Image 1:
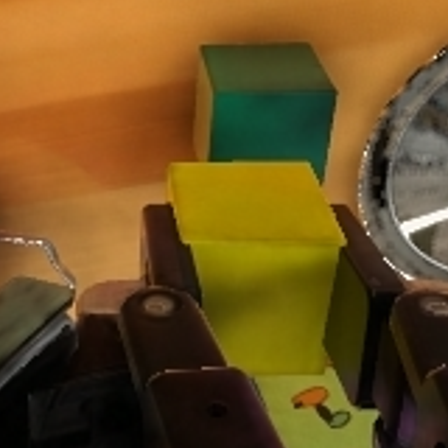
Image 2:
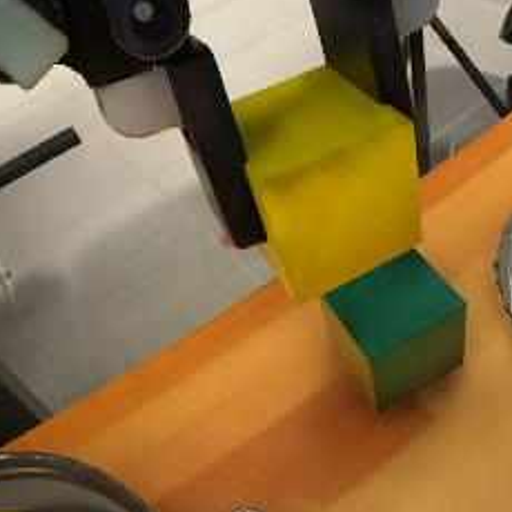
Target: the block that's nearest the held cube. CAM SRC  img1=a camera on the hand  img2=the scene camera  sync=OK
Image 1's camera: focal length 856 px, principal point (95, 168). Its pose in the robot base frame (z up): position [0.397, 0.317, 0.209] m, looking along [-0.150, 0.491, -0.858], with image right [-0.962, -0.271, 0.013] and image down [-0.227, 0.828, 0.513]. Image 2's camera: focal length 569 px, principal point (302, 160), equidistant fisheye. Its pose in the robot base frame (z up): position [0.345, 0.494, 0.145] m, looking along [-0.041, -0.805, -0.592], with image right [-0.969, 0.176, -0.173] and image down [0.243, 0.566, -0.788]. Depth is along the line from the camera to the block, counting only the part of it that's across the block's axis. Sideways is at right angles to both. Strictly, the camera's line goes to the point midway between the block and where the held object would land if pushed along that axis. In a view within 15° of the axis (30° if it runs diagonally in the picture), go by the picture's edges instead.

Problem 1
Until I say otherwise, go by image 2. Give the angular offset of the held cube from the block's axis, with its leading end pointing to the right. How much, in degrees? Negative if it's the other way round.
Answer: 0.7
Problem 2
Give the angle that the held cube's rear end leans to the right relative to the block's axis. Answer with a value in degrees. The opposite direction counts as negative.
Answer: -0.7
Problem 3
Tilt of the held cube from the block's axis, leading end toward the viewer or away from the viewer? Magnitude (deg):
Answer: toward, 1.1 deg
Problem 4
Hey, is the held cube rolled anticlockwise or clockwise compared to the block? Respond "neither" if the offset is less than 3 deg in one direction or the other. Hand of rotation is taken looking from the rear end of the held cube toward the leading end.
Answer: neither
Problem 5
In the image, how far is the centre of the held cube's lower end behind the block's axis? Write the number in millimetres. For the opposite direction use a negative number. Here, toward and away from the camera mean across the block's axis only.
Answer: -6.2
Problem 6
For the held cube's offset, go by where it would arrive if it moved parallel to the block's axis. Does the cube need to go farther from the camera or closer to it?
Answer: Farther from the camera, by 6.2 mm.
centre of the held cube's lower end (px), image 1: (233, 225)
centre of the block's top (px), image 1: (269, 147)
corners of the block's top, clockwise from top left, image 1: (213, 91), (340, 90), (322, 199), (204, 200)
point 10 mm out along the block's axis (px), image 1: (278, 168)
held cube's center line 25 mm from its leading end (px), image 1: (253, 300)
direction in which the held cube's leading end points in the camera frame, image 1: [-0.01, -0.49, 0.87]
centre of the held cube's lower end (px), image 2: (326, 231)
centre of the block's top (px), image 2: (389, 293)
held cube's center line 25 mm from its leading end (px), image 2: (305, 133)
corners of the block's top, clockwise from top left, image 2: (312, 282), (404, 236), (470, 303), (369, 361)
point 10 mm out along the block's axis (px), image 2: (386, 268)
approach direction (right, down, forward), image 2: [0.17, 0.79, 0.59]
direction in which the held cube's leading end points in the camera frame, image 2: [0.19, 0.80, 0.57]
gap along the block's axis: 31.5 mm
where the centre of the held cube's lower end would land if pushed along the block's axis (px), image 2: (344, 319)
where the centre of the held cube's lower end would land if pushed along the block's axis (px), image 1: (213, 150)
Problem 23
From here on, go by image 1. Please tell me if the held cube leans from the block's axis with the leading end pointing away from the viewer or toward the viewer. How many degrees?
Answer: away, 1.3 deg
